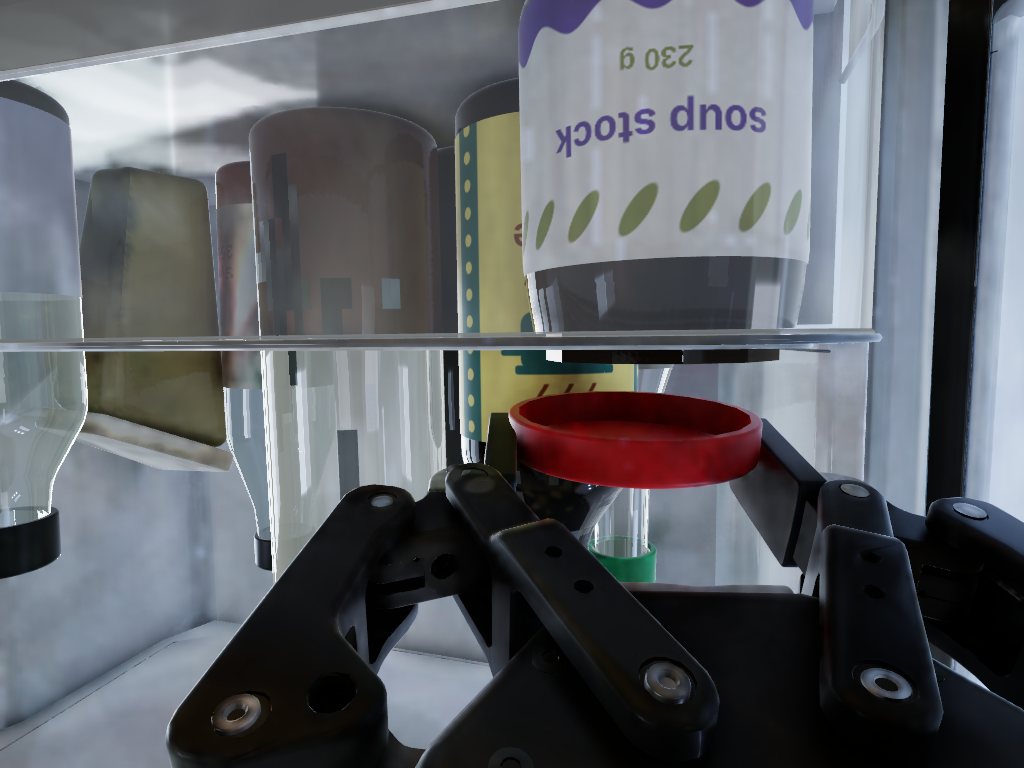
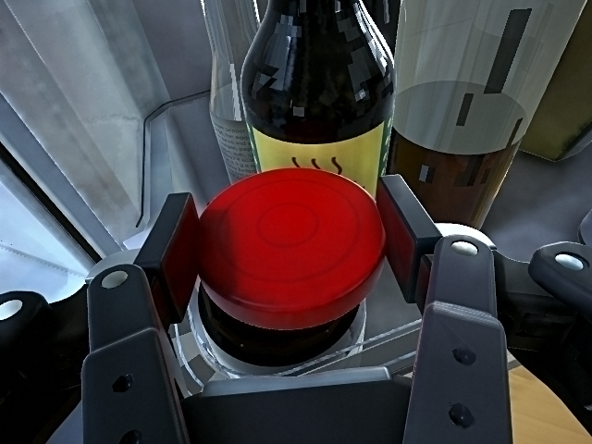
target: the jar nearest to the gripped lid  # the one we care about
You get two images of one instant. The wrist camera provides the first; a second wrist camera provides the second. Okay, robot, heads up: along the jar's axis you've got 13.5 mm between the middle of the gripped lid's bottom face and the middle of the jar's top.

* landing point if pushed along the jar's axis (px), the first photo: (631, 359)
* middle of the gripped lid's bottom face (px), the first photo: (630, 411)
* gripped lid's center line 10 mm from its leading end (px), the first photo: (629, 448)
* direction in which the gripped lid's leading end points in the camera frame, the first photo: [0.00, -0.99, -0.16]
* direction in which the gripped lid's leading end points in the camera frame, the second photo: [0.08, 0.70, 0.71]
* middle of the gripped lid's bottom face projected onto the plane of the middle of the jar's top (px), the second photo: (293, 267)
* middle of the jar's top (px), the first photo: (658, 359)
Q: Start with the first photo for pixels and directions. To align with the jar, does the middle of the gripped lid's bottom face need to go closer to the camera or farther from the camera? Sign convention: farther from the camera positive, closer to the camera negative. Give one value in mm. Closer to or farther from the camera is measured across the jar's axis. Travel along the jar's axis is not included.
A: 0
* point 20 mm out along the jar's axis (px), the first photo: (657, 436)
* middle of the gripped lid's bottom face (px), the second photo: (290, 245)
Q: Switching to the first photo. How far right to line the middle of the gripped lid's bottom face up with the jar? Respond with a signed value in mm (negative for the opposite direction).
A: 7
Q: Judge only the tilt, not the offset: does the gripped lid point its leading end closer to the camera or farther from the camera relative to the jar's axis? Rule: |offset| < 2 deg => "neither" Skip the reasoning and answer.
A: closer
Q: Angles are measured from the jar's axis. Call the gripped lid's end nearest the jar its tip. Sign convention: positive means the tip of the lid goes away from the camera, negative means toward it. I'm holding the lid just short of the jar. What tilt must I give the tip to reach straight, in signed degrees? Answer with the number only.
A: 4
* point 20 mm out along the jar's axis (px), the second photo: (269, 240)
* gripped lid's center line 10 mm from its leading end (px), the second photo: (288, 225)
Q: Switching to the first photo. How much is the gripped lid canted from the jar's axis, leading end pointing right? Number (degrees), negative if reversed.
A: 1
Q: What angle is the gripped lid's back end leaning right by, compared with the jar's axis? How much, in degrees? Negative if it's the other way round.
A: -1
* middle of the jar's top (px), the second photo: (276, 272)
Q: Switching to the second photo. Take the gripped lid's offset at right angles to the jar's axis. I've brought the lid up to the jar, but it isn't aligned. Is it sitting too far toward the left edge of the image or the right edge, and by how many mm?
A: The right edge, 7 mm
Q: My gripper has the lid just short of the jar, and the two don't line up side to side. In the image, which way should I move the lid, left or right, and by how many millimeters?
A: Left, 7 mm
